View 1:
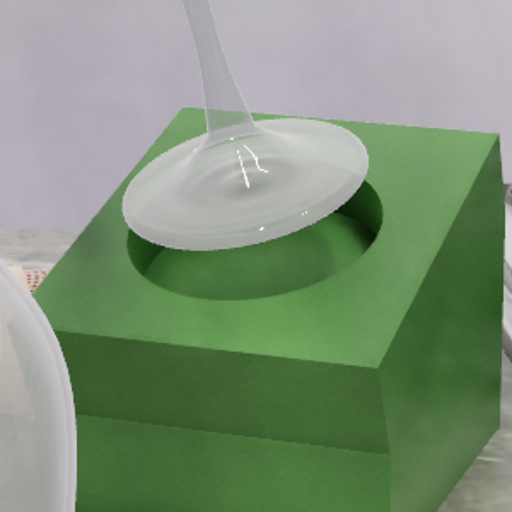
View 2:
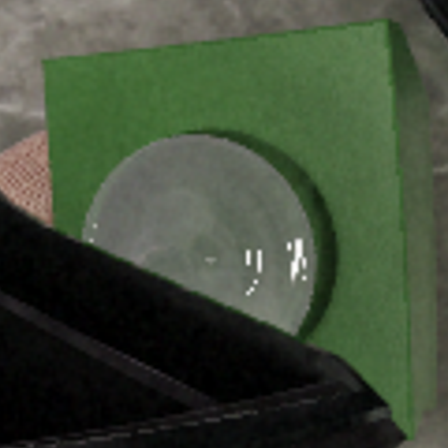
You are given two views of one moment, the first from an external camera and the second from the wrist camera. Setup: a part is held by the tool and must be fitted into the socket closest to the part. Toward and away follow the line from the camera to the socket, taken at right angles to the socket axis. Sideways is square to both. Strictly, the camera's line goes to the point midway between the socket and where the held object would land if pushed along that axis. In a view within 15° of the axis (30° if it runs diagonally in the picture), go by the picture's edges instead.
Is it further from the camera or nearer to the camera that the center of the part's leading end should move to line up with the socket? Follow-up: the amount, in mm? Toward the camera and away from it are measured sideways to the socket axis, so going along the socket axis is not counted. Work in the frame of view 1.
0.6 mm nearer
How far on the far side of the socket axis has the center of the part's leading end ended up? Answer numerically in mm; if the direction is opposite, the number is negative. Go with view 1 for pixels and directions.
+0.6
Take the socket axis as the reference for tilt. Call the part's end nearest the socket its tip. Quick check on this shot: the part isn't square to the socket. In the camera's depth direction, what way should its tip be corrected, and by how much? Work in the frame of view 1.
Away from the camera, 5°
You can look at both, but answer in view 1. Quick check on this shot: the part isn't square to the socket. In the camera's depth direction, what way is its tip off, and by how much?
Toward the camera, 5°
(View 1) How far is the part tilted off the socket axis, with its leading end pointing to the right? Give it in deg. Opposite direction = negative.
+4
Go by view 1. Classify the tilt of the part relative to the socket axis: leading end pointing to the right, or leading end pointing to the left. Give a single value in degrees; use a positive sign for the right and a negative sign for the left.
+4
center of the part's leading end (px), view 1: (248, 188)
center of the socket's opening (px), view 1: (255, 224)
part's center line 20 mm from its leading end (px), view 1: (230, 124)
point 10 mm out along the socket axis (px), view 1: (249, 195)
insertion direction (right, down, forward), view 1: [0.05, 0.77, 0.64]
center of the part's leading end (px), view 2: (196, 261)
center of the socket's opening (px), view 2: (211, 256)
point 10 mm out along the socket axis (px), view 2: (199, 261)
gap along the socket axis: 11.7 mm
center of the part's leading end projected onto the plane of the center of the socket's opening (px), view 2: (209, 254)
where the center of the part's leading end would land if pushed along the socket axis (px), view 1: (254, 223)
